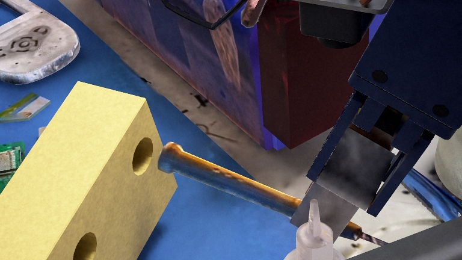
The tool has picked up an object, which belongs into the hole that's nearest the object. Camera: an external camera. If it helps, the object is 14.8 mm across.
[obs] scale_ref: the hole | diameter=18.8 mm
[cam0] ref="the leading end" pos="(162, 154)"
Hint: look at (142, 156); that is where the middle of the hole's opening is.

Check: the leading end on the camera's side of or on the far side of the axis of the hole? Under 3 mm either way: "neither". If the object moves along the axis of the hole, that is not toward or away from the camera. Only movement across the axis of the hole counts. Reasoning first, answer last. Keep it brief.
Leading end at (162, 154), hole at (142, 156)
Gap along the axis ≈ 7.7 mm
Pushed straight in, it lands at (148, 151)
Its miss has a component of 4.3 px away from the camera
Scale that way ≈ 0.94 px/mm
Offset = 4.3 / 0.94 = 4.6 mm
So: far side
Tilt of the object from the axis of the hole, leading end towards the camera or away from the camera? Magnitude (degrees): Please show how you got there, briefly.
If it were straight, the object would be seen about 64° from end-on
It's seen about 73° from end-on
Its back end leans 73 - 64 = 9° away from the camera, so its leading end points towards the camera
So: towards, 9°
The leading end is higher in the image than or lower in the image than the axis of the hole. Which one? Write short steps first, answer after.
Leading end at (162, 154), hole at (142, 156)
Gap along the axis ≈ 7.7 mm
Pushed straight in, it lands at (148, 151)
Its miss has a component of 6.4 px up in the image
Scale that way ≈ 2.08 px/mm
Offset = 6.4 / 2.08 = 3.1 mm
So: higher
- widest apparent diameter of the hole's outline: 40 px
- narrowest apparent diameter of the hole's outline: 18 px
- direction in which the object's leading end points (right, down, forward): [-0.91, -0.35, 0.24]
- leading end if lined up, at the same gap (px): (156, 160)
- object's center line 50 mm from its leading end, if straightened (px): (256, 181)
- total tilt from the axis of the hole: 11°
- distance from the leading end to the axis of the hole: 5.5 mm
